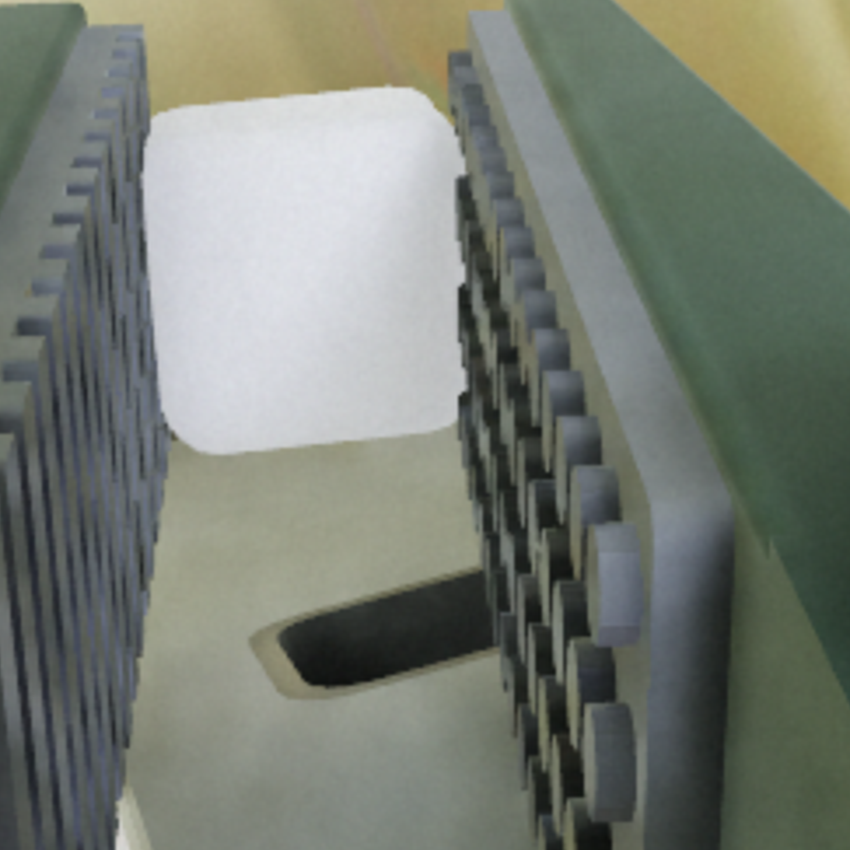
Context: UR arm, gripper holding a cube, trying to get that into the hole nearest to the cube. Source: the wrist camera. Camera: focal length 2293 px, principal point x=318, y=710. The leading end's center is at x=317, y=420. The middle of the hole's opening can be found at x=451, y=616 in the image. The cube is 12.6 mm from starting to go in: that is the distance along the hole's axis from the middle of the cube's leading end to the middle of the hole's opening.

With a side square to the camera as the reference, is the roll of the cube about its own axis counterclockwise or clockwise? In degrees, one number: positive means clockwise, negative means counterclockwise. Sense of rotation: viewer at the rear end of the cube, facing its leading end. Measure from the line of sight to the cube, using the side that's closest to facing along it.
-4.6
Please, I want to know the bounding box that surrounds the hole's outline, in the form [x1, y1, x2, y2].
[279, 552, 635, 687]
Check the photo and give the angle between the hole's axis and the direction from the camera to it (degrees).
73.7°
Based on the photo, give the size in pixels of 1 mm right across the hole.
18.2
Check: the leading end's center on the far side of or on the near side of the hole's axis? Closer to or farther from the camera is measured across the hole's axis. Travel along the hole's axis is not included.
near side
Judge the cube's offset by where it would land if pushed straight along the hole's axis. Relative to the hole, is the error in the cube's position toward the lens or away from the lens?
Toward the lens
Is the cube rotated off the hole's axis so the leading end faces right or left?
left
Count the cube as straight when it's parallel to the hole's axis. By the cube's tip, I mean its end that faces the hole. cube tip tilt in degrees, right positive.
-8.2
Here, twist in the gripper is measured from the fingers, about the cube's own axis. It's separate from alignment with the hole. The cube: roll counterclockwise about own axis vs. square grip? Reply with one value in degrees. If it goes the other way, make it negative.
5.6
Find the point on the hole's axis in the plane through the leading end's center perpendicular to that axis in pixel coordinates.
x=402, y=394
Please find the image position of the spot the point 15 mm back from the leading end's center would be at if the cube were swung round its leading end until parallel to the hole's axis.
x=250, y=135
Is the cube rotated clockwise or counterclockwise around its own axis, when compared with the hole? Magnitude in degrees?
clockwise, 5.3°
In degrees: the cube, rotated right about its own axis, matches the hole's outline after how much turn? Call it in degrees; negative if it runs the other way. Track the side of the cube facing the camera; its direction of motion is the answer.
5.3
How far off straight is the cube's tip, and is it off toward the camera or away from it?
5.9°, away from the camera
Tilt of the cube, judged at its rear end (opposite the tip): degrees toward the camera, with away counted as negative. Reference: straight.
5.9°
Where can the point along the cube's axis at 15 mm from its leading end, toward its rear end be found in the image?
x=293, y=132
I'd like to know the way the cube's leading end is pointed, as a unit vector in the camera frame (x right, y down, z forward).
[0.08, 0.91, 0.41]
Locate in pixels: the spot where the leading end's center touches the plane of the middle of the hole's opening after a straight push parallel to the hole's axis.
x=369, y=644
